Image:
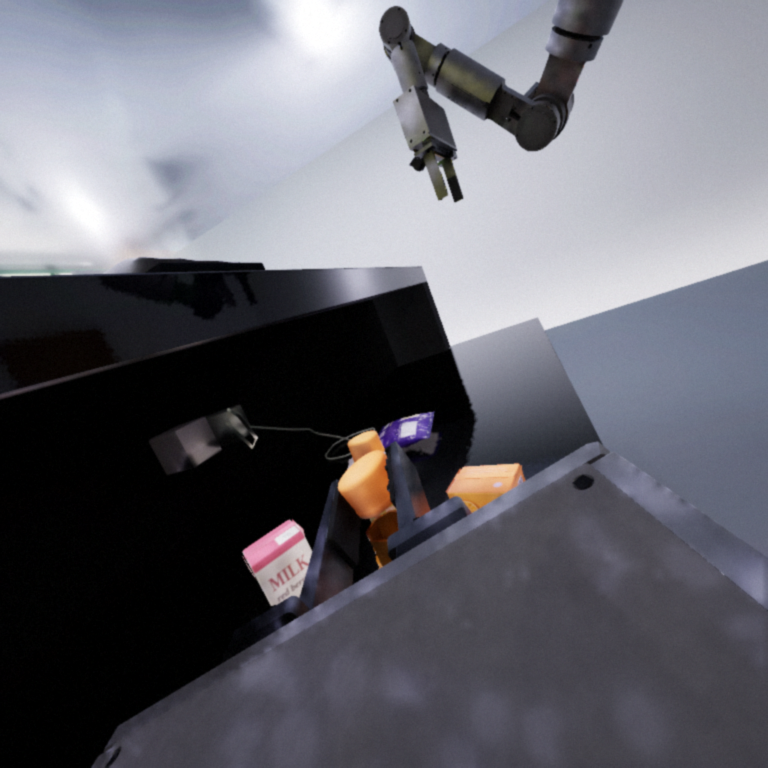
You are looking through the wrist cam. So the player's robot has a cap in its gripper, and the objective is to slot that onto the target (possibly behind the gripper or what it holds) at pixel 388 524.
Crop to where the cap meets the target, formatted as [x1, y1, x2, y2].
[310, 440, 430, 560]
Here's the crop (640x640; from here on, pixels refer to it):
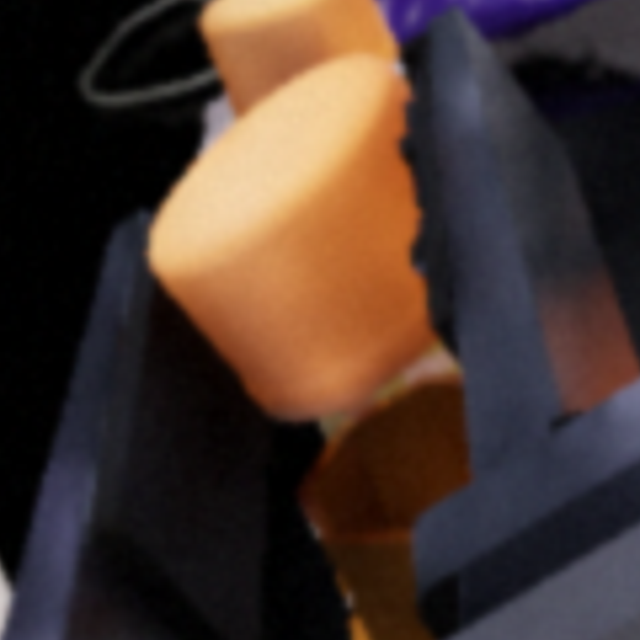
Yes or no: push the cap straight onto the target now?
No. Swing the cap's tail end 15° to the right, pivoting on its leading end. Shift the cap 2.7 mm to the left and 5.9 mm nearer to the camera. Then slide it straight on.
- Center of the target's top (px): (417, 450)
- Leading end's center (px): (381, 295)
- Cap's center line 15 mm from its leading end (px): (289, 185)
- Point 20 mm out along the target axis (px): (340, 274)
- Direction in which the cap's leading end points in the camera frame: [0.60, 0.78, 0.19]
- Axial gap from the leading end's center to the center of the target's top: 13.3 mm
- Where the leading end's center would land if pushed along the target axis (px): (430, 409)
